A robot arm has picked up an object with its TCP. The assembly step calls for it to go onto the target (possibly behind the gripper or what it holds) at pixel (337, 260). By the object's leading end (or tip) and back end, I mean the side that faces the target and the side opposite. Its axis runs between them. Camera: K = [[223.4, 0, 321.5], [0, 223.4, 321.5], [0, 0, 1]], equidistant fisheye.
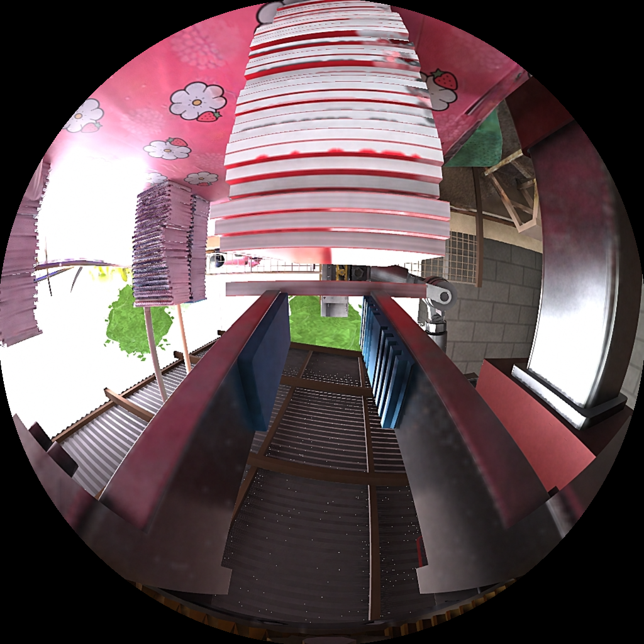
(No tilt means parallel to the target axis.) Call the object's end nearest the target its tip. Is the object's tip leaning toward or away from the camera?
It's leaning away from the camera.

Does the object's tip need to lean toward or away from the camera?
It needs to lean toward the camera.
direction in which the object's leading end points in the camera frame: [0.01, -0.99, -0.16]
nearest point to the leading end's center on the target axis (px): (336, 284)
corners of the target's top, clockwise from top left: (218, 252), (446, 256), (385, 266), (296, 263)
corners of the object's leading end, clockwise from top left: (225, 282), (426, 284), (365, 285), (282, 284)
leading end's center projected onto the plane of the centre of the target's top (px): (325, 260)

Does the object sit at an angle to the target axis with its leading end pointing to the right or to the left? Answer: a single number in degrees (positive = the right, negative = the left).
-1
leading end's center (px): (324, 283)

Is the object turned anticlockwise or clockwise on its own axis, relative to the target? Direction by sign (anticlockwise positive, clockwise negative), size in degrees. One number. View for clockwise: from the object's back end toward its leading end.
-7
